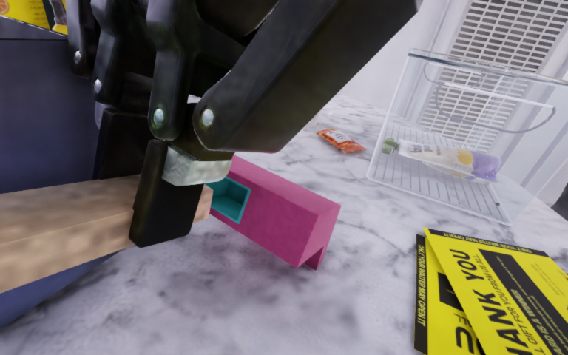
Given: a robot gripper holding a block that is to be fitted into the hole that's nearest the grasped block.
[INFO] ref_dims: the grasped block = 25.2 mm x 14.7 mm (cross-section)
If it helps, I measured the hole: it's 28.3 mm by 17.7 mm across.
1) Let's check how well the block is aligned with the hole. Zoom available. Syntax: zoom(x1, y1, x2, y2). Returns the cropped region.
zoom(0, 0, 350, 350)
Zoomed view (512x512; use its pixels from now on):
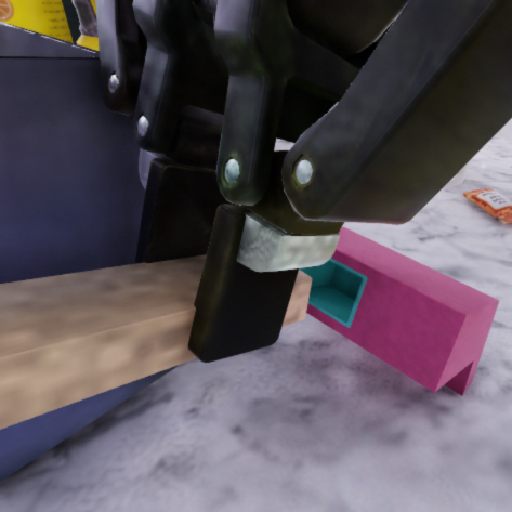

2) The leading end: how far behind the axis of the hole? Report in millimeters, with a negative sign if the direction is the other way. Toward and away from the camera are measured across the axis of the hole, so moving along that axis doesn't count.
-0.6

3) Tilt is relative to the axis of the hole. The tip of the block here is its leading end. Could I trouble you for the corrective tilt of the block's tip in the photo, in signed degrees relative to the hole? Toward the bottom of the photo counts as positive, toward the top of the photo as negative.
+8°

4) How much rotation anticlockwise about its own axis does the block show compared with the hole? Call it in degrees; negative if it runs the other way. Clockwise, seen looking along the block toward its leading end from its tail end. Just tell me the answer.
-1

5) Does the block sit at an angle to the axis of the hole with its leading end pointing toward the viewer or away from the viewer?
Toward

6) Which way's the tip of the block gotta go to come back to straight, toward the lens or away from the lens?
Away

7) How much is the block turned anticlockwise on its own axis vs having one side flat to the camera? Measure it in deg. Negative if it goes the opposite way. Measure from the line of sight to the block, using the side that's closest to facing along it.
-35

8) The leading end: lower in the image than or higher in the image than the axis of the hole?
Higher

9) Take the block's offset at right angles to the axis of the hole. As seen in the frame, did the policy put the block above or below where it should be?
Above

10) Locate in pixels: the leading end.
(283, 280)

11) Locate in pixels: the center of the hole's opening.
(325, 284)

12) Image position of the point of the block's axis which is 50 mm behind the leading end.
(82, 330)

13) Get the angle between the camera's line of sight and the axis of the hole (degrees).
40°

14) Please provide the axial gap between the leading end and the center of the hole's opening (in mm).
20.7 mm

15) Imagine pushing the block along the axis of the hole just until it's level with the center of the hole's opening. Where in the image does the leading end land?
(326, 277)

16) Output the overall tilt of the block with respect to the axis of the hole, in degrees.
12°
